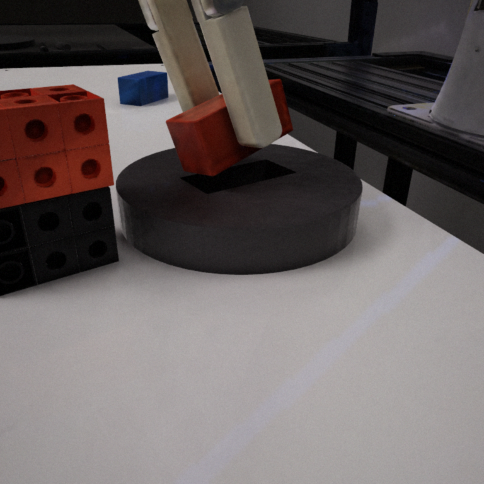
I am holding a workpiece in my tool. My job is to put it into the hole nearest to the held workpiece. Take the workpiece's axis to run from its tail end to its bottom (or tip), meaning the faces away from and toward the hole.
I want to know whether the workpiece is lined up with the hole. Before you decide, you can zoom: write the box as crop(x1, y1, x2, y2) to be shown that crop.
crop(130, 50, 350, 270)
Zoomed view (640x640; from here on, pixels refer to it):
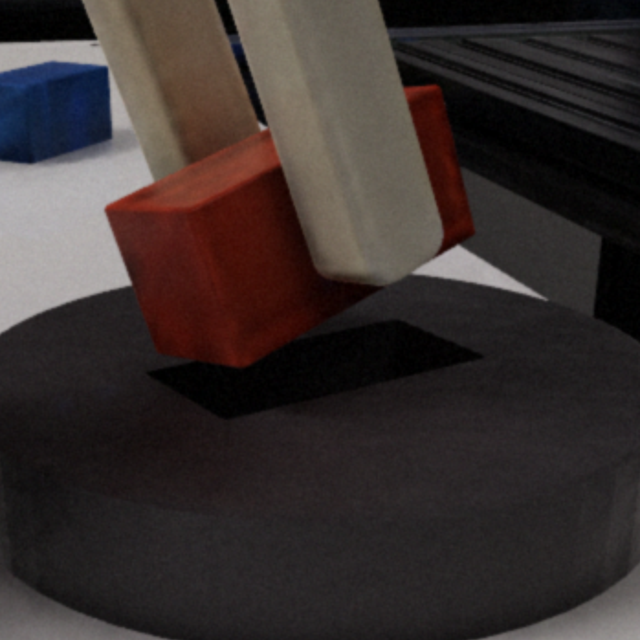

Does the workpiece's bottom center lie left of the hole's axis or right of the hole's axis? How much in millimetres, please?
Left, 0.1 mm

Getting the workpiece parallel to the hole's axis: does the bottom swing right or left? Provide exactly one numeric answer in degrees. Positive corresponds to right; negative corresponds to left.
-17

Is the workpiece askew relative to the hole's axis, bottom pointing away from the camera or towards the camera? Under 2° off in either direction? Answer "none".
none

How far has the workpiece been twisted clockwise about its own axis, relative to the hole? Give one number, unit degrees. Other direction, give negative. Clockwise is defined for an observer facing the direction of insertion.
-5

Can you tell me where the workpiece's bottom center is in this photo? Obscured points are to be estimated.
x=319, y=293

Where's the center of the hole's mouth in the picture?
x=319, y=364

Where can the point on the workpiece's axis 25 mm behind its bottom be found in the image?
x=280, y=166

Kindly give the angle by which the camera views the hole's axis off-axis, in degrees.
70°

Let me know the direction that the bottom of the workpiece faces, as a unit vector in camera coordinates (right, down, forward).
[0.28, 0.84, 0.47]

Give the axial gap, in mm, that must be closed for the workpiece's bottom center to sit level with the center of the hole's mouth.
14.1 mm

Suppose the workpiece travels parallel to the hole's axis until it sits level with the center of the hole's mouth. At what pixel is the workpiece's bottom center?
x=318, y=364
